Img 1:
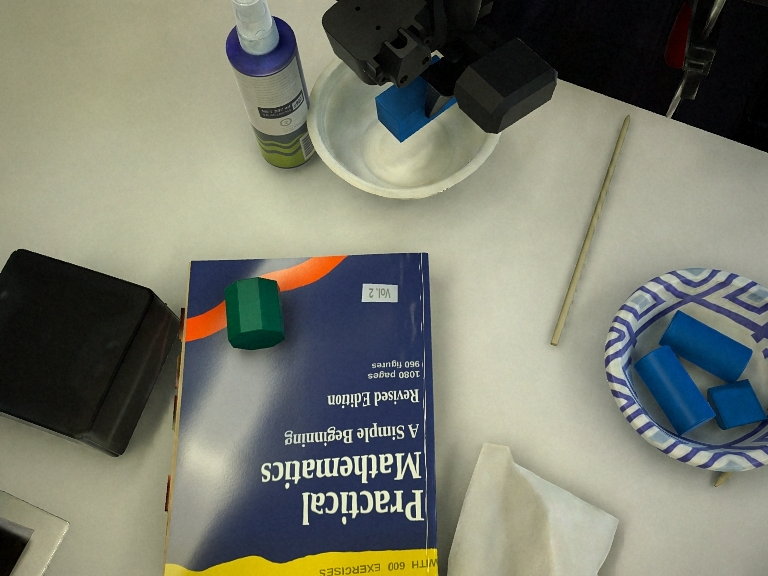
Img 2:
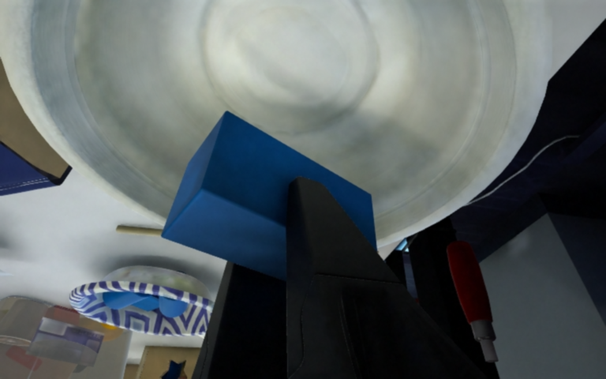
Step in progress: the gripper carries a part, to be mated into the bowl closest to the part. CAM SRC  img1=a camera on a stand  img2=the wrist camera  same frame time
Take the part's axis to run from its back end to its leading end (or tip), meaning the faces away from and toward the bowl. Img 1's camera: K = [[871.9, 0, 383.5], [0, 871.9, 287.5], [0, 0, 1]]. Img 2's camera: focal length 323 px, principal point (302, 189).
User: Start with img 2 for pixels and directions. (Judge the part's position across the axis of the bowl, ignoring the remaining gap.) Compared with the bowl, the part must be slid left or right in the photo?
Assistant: Left
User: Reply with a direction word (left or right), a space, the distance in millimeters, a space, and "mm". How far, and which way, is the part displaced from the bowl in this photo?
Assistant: right 2.7 mm
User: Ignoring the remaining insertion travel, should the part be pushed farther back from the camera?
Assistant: No.
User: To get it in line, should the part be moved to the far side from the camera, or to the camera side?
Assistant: To the camera side, 11.0 mm.
